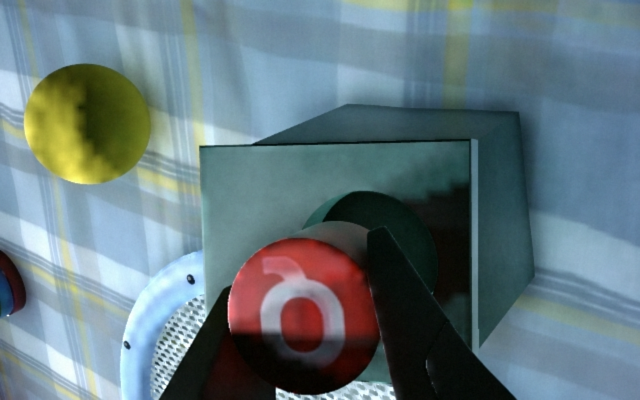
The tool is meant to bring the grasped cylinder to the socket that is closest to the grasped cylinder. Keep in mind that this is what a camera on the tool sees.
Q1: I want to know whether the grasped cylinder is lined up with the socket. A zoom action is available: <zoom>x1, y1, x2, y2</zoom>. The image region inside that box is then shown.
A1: <zoom>140, 70, 470, 400</zoom>
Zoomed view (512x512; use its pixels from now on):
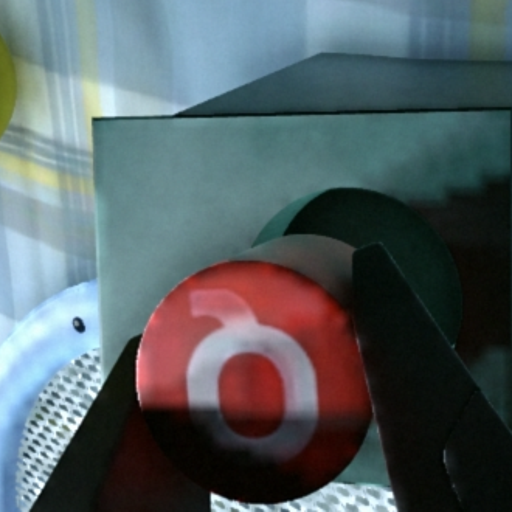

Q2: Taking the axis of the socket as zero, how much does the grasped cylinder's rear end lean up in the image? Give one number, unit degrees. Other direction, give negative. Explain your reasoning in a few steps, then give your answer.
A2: Leading end at x=308, y=334
20 mm back along its center line: x=270, y=367
If it were straight, that would be at x=269, y=366
The difference has a component of 0.6 px down in the image
At about 7.79 px/mm, that's 0.6 / 7.79 = 0.1 mm
Its rear end leans asin(0.1 / 20) = 0° that way
So: 0

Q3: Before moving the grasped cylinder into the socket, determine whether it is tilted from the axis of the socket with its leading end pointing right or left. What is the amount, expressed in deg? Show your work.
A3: Leading end at x=308, y=334
20 mm back along its center line: x=270, y=367
If it were straight, that would be at x=269, y=366
The difference has a component of 1.1 px right
At about 7.61 px/mm, that's 1.1 / 7.61 = 0.1 mm
Its rear end leans asin(0.1 / 20) = 0° that way
So: 0 deg

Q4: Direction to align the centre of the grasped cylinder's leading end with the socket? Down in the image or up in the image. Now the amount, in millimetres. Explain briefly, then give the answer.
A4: Leading end at x=308, y=334, socket at x=348, y=300
Gap along the axis ≈ 0.7 mm
Pushed straight in, it lands at x=309, y=333
Its miss has a component of 35.5 px down in the image
Scale that way ≈ 6.83 px/mm
Offset = 35.5 / 6.83 = 5.2 mm
So: 5.2 mm up
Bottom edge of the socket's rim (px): x=347, y=411
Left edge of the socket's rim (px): x=240, y=294
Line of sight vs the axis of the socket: 16 deg
